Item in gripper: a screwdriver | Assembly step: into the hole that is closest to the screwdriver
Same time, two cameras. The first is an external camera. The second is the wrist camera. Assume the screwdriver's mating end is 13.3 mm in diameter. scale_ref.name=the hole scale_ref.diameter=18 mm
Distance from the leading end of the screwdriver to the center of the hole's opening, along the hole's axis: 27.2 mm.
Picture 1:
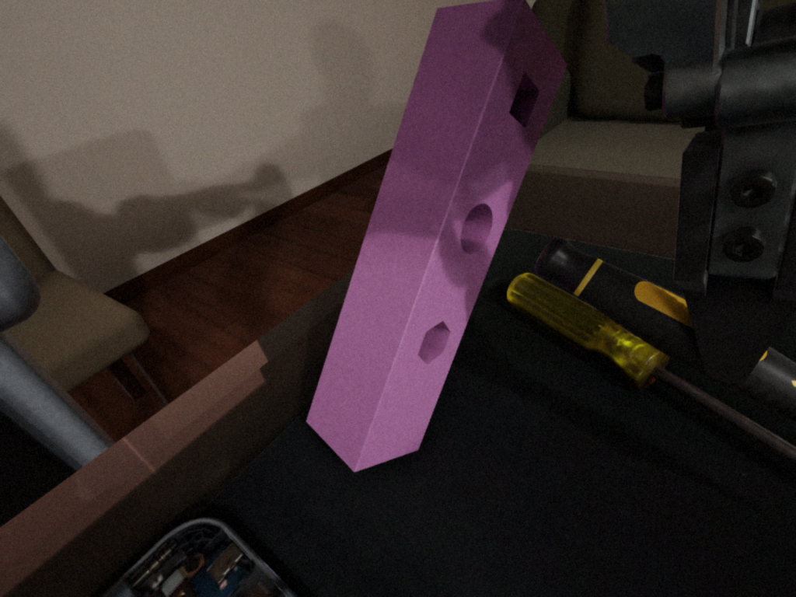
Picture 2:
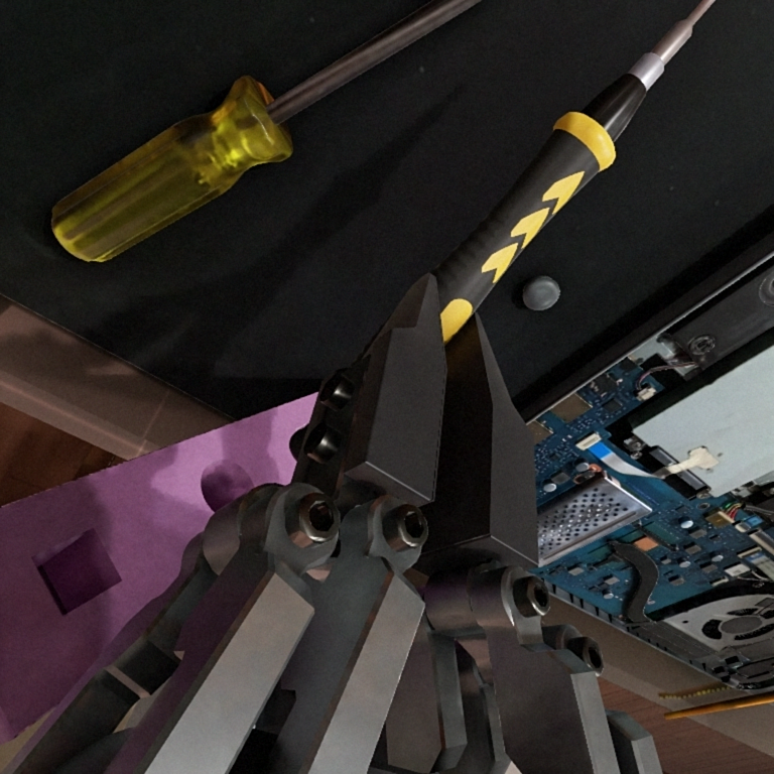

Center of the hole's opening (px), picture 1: (477, 229)
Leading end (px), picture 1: (543, 252)
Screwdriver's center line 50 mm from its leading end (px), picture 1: (718, 350)
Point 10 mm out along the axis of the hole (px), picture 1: (501, 237)
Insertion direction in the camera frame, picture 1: [-0.68, -0.37, 0.63]
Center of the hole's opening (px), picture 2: (229, 489)
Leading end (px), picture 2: (305, 459)
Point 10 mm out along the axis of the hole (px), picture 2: (252, 474)
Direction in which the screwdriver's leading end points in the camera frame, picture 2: [-0.65, 0.73, 0.23]
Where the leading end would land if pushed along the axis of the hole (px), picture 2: (238, 499)
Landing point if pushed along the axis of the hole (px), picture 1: (470, 229)
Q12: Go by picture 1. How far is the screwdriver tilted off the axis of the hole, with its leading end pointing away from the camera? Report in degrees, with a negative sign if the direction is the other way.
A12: -16
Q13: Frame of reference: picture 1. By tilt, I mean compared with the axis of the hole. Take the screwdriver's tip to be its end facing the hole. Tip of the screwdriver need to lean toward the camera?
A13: No
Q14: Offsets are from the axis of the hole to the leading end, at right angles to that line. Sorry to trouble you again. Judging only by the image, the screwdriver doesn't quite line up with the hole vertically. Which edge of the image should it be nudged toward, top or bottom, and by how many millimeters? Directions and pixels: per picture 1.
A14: Top, 0.7 mm
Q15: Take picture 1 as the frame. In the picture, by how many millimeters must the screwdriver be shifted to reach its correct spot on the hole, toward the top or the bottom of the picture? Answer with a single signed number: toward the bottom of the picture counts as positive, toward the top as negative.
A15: -0.7 mm
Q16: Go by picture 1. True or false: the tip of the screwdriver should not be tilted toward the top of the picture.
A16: True
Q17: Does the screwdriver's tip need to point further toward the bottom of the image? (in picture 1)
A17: Yes
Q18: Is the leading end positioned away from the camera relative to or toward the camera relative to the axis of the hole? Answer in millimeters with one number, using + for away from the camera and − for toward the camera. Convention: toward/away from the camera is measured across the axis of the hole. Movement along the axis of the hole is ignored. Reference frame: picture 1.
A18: -3.9
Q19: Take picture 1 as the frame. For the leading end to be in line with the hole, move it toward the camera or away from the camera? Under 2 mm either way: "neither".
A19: Away
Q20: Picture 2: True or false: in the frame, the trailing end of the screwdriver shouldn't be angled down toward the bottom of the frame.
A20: False
